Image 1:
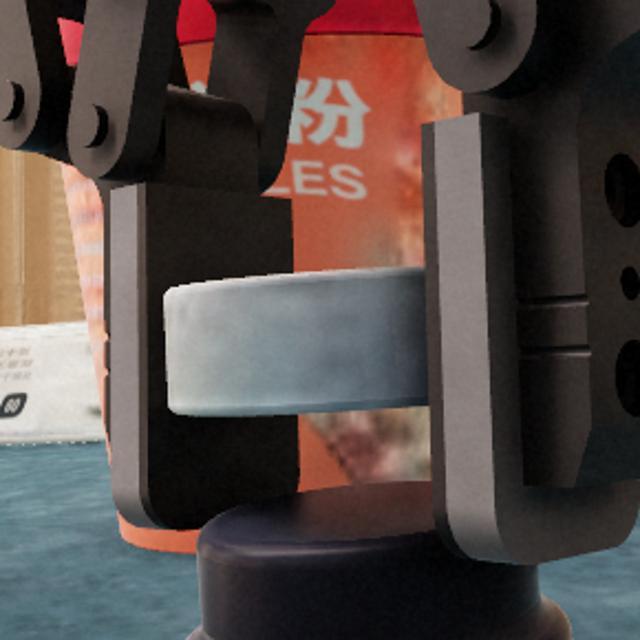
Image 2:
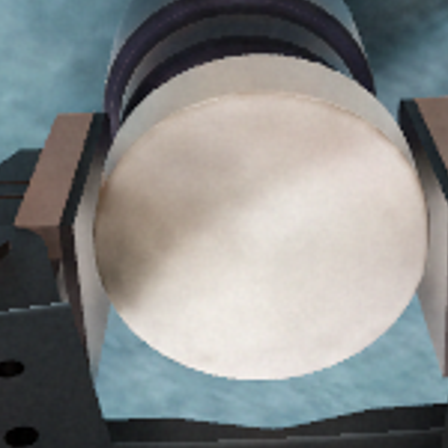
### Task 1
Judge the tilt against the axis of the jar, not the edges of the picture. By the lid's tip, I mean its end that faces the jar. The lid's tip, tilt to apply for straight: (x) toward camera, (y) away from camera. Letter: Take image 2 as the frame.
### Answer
x

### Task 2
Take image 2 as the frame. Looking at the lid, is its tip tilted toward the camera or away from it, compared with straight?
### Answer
away

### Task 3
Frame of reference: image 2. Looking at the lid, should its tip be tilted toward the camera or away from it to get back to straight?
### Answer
toward

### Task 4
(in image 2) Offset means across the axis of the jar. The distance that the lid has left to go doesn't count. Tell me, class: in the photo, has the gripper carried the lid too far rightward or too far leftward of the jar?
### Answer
It has carried it too far rightward.

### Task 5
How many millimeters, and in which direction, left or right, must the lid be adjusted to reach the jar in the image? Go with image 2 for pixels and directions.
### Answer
1.5 mm, left
